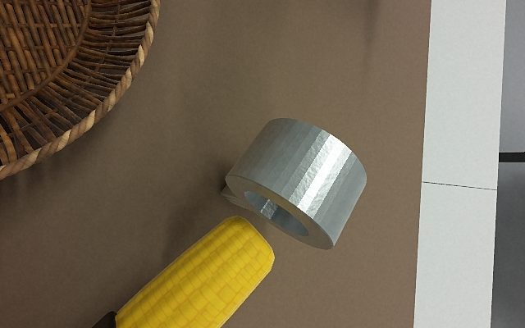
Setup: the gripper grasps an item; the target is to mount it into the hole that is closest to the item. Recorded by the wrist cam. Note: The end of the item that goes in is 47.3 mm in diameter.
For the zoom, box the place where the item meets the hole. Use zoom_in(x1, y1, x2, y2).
zoom_in(140, 88, 380, 328)
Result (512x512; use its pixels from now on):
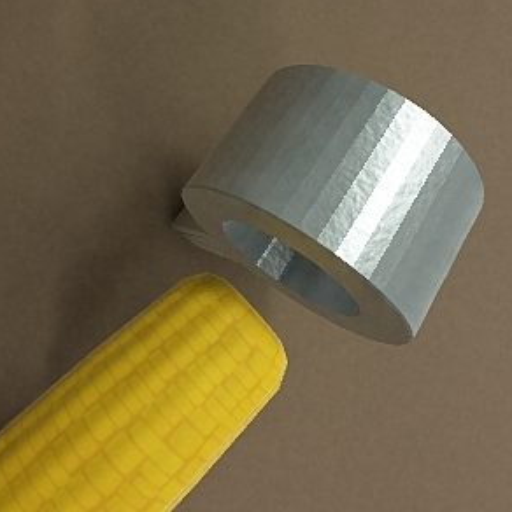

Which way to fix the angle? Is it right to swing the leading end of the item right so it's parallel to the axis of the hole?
No

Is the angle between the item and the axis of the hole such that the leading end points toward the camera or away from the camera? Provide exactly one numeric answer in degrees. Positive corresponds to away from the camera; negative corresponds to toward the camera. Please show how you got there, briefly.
If it were straight, the item would be seen about 83° from end-on
It's seen about 86° from end-on
Its tail end leans 86 - 83 = 3° away from the camera, so its leading end points toward the camera
=> -3

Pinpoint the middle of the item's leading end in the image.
(252, 310)

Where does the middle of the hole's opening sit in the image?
(288, 269)

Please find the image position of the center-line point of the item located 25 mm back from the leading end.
(193, 367)

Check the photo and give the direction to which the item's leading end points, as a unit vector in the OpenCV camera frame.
[0.73, -0.63, 0.25]

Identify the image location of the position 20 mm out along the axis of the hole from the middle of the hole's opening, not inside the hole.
(253, 323)

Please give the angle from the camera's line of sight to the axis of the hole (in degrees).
78 degrees

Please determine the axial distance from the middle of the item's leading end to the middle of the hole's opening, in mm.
16.4 mm

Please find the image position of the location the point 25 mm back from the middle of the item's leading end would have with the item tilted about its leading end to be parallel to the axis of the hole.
(207, 380)

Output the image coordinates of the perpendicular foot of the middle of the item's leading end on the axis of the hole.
(260, 312)

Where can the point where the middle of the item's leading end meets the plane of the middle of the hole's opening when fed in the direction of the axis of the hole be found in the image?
(280, 267)
